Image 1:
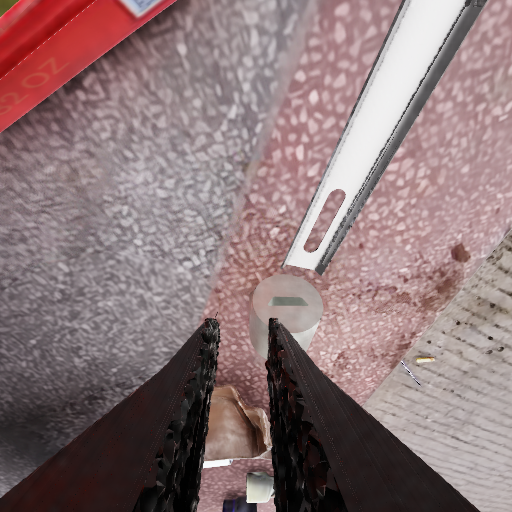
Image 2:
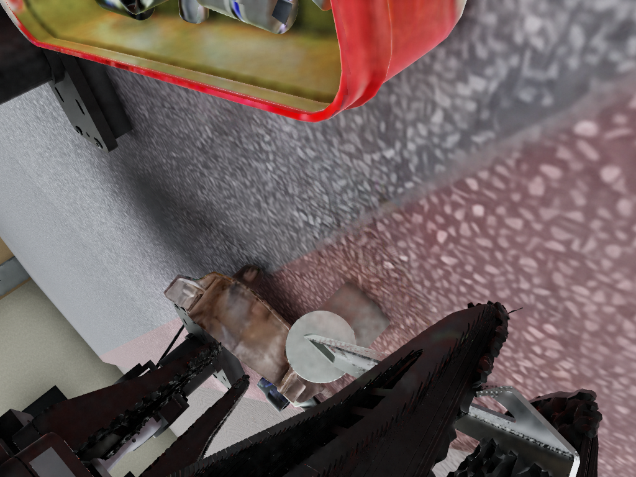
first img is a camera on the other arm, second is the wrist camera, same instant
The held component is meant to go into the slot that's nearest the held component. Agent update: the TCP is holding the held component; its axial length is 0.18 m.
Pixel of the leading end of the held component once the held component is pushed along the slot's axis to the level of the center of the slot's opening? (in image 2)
(324,348)

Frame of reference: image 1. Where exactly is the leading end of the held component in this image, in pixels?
(300,269)

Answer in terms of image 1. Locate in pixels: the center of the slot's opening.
(287,301)

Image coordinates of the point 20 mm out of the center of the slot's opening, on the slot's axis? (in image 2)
(319,345)

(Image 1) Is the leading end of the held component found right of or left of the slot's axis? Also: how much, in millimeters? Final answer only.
2 mm right

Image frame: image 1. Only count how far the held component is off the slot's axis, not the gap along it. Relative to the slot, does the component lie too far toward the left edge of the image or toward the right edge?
It lies too far toward the right edge.

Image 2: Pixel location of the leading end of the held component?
(322,348)

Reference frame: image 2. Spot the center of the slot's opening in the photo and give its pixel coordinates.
(320,346)

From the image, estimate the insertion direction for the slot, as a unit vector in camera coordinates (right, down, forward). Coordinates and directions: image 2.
[0.06, 0.22, 0.97]

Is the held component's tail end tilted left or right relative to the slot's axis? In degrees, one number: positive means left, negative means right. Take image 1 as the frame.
-10

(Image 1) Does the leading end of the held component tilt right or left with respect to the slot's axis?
left

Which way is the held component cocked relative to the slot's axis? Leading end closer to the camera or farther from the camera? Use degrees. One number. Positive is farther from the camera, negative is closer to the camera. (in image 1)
-9

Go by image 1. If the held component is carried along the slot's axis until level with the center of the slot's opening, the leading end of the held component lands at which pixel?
(292,300)

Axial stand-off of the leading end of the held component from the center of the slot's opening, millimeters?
26 mm

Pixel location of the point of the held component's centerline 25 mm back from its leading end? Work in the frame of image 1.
(322,227)

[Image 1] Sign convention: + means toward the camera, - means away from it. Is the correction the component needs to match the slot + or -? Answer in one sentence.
The correction is +.

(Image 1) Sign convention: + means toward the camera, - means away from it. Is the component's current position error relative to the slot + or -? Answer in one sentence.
The error is -.

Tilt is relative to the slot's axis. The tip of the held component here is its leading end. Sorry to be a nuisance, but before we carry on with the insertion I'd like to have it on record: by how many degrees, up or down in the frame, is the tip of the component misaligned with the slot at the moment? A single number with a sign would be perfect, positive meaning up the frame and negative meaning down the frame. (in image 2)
+4°

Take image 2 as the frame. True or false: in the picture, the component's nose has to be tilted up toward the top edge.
False
